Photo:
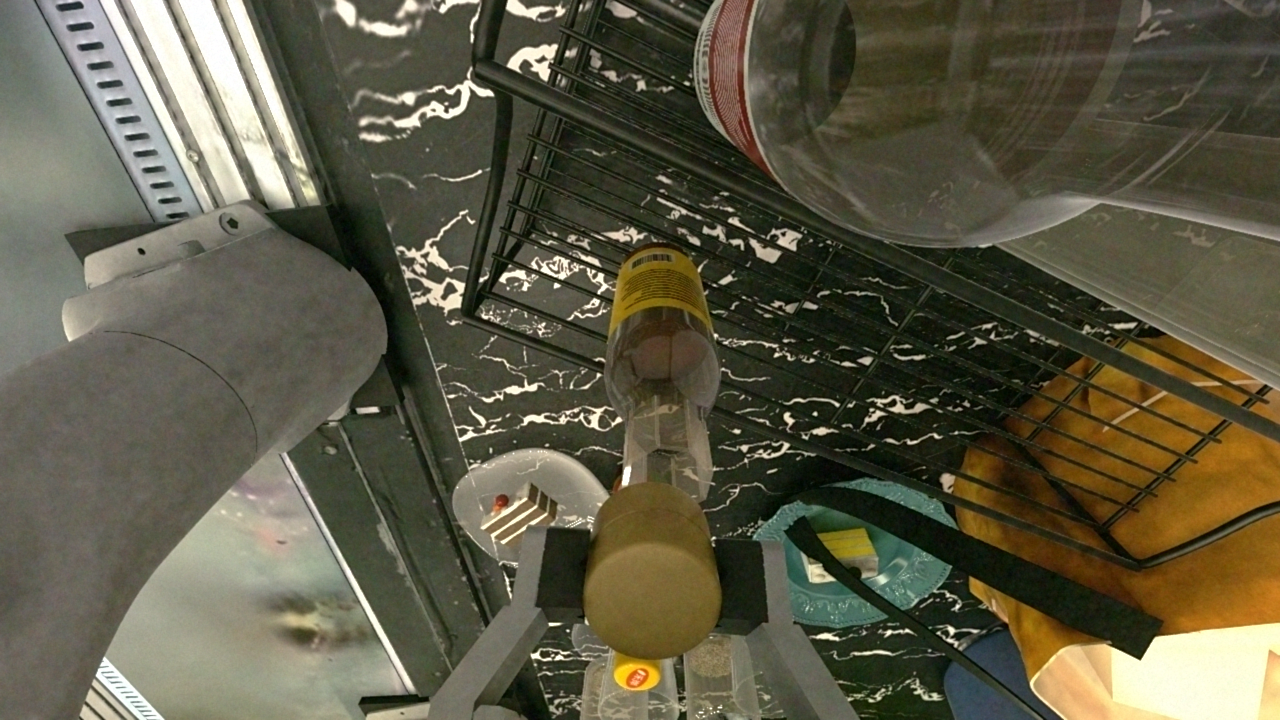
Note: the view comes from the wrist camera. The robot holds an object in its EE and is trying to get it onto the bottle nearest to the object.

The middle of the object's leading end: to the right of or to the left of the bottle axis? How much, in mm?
4.5 mm left
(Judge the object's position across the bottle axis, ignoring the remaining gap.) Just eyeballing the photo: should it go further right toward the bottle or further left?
It should go further right.
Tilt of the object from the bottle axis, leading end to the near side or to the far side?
Far side
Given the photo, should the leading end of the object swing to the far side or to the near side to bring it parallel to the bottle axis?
Near side
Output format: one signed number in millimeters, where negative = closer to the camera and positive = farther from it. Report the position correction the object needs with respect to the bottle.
-10.0
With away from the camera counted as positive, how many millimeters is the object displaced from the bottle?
10.0 mm
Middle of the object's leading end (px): [650, 533]
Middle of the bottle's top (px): [666, 480]
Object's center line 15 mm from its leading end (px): [651, 570]
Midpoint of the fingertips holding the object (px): [652, 534]
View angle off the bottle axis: 41°
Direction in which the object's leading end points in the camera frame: [0.00, -0.25, 0.97]
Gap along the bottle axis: 8.3 mm
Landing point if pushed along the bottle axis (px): [650, 509]
